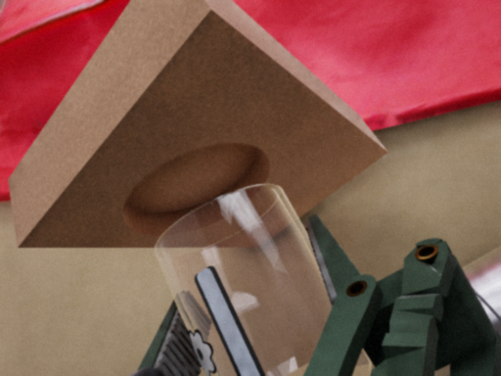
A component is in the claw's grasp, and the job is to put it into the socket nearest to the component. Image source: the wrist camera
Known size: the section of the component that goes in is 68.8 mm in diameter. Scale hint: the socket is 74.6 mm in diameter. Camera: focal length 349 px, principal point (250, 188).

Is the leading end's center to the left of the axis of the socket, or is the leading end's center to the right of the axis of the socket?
right
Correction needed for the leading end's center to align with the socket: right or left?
left
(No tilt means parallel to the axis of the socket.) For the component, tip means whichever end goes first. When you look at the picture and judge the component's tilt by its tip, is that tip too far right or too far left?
The tip is too far left.
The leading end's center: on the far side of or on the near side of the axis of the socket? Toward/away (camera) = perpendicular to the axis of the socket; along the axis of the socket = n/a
far side
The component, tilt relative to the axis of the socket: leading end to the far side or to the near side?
near side
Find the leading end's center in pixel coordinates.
(221, 222)
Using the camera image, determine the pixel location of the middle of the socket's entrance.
(201, 195)
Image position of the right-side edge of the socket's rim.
(270, 164)
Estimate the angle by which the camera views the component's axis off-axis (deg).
72.9
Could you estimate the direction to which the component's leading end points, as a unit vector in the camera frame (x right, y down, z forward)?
[-0.45, -0.82, 0.34]
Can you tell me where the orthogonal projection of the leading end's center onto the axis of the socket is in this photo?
(211, 218)
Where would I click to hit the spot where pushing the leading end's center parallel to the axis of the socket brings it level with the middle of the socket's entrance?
(210, 199)
